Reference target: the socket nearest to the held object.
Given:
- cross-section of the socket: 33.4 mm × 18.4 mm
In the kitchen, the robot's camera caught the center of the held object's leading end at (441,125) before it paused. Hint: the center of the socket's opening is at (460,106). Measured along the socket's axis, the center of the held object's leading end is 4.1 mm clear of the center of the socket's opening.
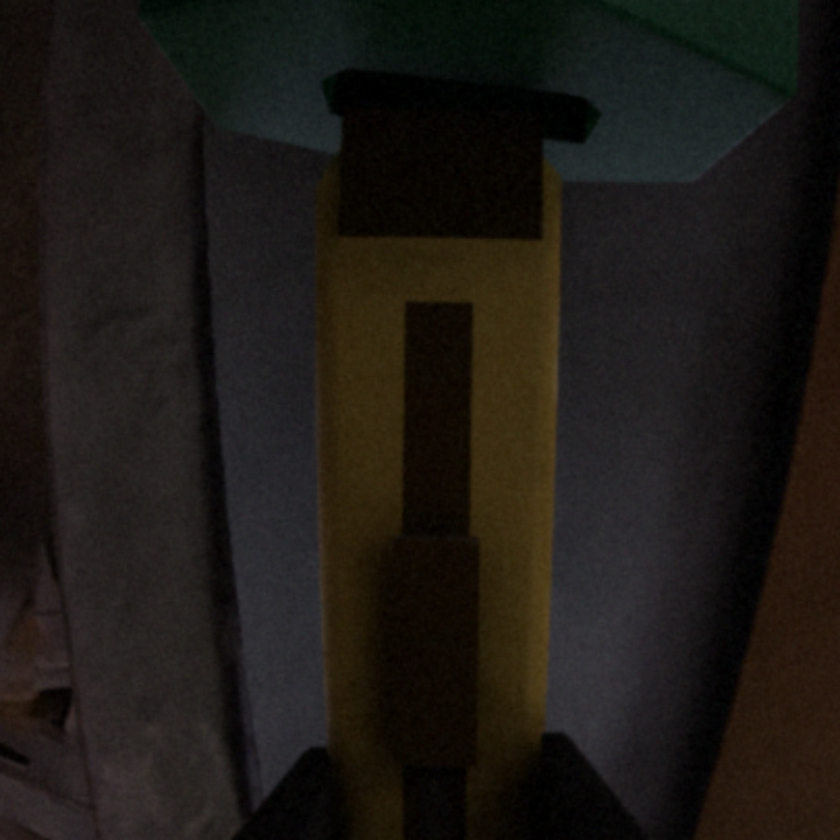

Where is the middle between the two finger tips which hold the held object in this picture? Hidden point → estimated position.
(436,777)
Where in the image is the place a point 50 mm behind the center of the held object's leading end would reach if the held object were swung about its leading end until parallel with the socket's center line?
(392,557)
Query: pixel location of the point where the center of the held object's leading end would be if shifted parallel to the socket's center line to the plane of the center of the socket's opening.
(446,92)
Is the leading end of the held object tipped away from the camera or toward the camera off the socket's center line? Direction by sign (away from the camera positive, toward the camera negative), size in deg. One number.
0
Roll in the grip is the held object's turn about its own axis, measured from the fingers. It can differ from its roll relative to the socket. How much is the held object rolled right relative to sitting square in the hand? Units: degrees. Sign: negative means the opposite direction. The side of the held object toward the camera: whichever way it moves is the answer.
1
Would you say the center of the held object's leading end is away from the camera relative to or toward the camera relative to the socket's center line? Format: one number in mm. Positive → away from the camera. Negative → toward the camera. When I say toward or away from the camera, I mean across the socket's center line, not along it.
-4.3
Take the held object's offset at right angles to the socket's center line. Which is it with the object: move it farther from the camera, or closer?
Move it farther from the camera, 4.3 mm.
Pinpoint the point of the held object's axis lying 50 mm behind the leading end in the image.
(435,559)
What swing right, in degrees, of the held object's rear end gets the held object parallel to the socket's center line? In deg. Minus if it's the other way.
-6
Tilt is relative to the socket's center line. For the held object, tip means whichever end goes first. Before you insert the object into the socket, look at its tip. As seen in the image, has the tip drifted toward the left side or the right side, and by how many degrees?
The left side, 6 degrees
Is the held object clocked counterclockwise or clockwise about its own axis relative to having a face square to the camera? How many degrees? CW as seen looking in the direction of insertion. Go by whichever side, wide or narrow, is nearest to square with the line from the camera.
Clockwise, 1°
